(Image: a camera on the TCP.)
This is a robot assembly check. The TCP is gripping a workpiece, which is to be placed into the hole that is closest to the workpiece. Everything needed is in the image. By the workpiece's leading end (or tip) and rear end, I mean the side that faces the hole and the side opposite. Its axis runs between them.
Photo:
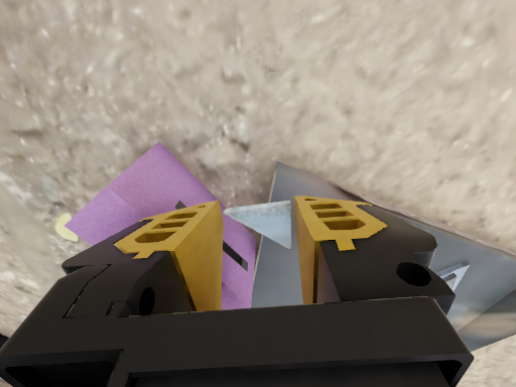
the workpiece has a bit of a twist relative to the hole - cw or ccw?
ccw
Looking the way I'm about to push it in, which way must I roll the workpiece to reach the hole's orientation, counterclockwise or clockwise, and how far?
Clockwise, 7°.
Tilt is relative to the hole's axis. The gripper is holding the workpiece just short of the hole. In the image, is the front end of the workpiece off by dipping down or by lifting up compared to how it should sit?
down
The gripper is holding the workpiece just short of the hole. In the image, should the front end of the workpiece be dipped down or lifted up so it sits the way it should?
up
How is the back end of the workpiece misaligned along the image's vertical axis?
Tilted up
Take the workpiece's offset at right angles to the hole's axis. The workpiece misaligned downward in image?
Yes
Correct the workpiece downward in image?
No
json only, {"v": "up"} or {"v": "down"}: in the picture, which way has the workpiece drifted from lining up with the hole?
{"v": "down"}
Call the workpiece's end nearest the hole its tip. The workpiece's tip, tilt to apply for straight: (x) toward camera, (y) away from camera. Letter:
x
